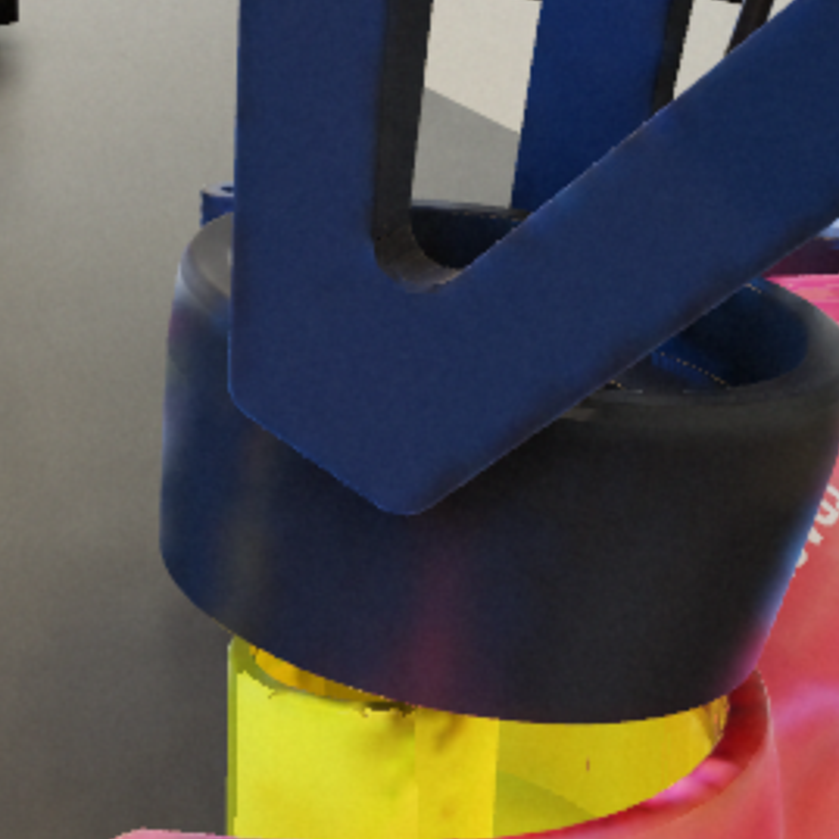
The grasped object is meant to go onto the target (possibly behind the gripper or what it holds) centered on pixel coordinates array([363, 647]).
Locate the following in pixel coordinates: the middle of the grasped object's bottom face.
(453, 581)
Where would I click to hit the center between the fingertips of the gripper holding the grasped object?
(465, 367)
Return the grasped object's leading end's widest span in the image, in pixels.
613 px
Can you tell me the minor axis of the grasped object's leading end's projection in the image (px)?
237 px
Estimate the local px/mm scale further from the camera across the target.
5.9
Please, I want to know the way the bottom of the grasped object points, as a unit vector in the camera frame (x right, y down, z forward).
[-0.09, 0.91, 0.40]
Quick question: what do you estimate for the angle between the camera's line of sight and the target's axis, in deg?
64 degrees
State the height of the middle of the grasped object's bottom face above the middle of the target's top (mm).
4.3 mm
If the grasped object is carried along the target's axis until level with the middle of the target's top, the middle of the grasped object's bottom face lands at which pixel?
(450, 633)
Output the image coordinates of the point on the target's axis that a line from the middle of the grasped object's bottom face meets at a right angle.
(365, 595)
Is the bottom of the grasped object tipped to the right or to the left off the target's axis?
left
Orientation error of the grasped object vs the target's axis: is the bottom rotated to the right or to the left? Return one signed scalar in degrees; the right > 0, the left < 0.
-8
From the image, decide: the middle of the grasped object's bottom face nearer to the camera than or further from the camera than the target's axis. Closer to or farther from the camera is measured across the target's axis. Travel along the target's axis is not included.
further
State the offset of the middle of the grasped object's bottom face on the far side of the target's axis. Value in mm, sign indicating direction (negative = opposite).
3.2
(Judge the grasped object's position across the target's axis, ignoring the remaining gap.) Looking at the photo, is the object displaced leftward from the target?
No
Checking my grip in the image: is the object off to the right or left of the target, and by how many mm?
Right, 6.3 mm
